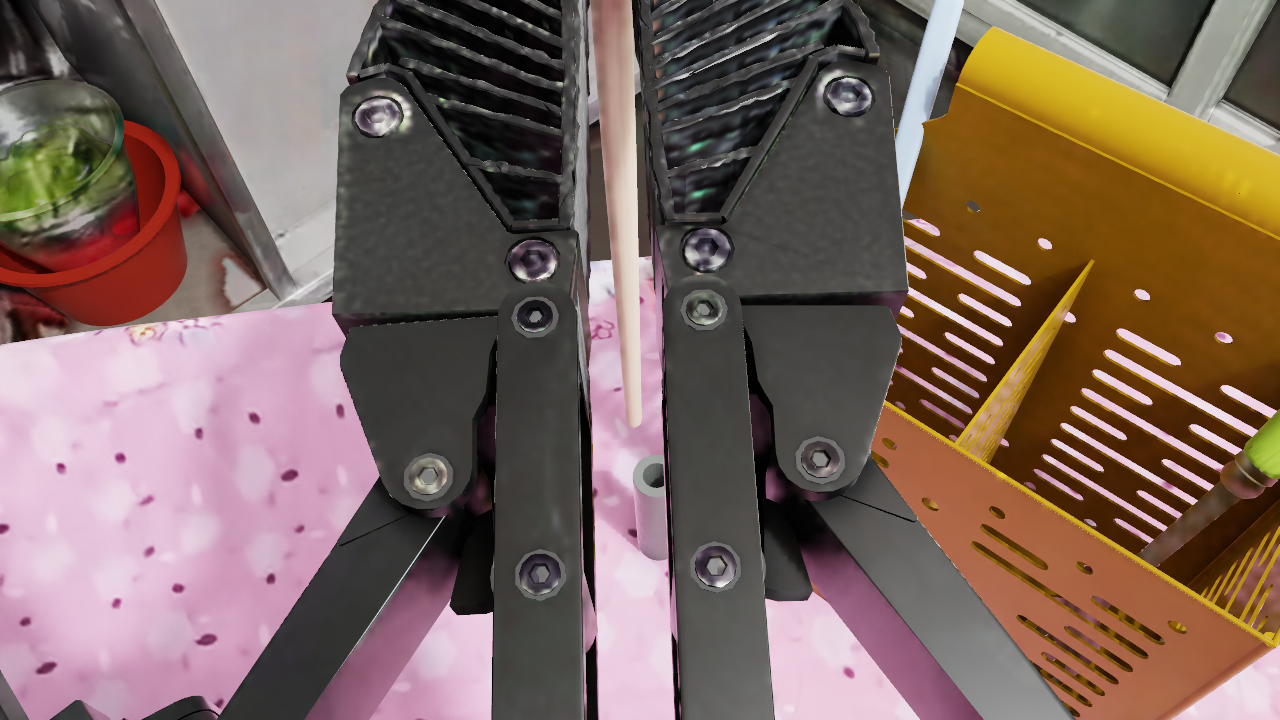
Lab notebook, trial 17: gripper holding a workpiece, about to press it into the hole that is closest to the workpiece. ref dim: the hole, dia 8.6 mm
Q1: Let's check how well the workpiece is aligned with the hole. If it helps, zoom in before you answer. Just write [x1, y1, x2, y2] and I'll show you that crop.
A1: [570, 370, 730, 530]
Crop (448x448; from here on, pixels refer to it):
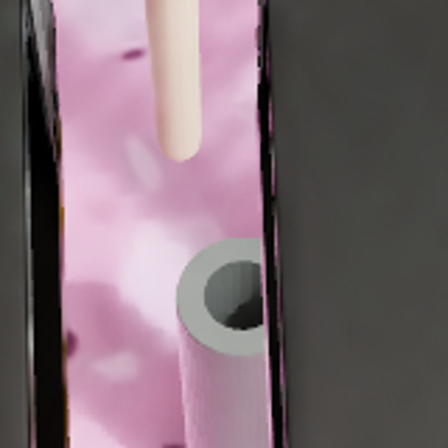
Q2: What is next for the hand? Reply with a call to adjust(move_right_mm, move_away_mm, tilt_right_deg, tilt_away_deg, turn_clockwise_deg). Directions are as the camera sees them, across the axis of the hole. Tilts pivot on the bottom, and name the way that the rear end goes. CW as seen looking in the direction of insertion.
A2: adjust(5.9, -2.0, -1, 6, 0)
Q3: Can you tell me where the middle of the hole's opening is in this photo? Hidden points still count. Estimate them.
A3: (242, 295)
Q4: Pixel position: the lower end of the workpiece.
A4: (179, 145)
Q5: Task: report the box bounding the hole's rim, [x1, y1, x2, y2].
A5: [203, 260, 281, 330]
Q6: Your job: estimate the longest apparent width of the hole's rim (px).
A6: 78 px
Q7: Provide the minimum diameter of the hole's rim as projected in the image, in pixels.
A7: 69 px
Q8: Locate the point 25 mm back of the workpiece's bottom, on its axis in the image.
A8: (173, 41)
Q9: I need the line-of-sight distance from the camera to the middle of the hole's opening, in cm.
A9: 33.9 cm
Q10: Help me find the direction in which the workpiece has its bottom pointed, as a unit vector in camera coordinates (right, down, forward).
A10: [0.02, 0.45, 0.89]
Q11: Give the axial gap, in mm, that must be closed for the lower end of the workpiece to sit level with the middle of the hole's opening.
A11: 31 mm
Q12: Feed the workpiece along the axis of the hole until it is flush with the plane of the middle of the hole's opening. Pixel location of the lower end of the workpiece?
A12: (188, 282)
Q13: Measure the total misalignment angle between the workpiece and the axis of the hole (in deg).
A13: 6°
